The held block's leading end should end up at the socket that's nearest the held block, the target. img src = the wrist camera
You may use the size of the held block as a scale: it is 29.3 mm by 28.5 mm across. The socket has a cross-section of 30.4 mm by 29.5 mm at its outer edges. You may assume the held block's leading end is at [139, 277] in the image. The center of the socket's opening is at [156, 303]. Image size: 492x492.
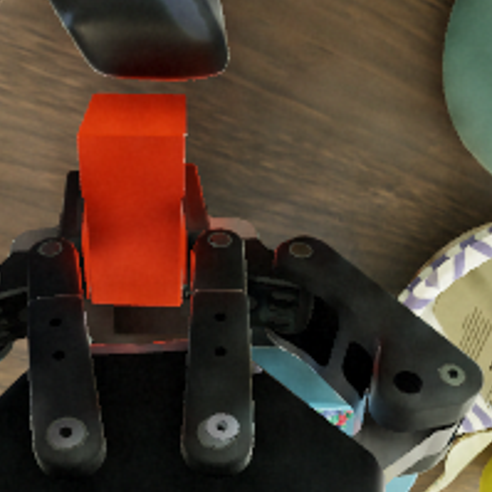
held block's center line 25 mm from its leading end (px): [137, 214]
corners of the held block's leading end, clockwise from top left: [102, 249], [183, 251], [181, 308], [90, 304]
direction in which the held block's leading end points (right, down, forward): [0.02, 0.84, 0.55]
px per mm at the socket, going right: 2.9
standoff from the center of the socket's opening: 10.7 mm
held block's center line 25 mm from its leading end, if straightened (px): [142, 214]
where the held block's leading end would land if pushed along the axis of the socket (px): [138, 300]
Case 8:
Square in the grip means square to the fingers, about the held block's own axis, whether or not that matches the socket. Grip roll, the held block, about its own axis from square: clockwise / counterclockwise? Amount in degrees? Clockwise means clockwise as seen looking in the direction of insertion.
7 degrees clockwise
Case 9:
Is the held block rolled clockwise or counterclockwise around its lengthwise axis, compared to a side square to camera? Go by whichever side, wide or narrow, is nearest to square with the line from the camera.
clockwise
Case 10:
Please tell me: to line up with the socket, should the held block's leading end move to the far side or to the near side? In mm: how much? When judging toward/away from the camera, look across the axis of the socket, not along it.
0.6 mm to the near side
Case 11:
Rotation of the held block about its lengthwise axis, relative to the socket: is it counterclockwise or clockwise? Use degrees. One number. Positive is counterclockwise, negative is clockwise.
-7
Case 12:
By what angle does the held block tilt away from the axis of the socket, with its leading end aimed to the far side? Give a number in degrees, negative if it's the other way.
0
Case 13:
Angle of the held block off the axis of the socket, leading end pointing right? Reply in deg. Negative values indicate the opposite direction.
3
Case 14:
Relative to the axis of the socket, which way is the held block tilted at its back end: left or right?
left
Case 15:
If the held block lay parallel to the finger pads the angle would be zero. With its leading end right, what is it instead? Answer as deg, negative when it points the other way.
0
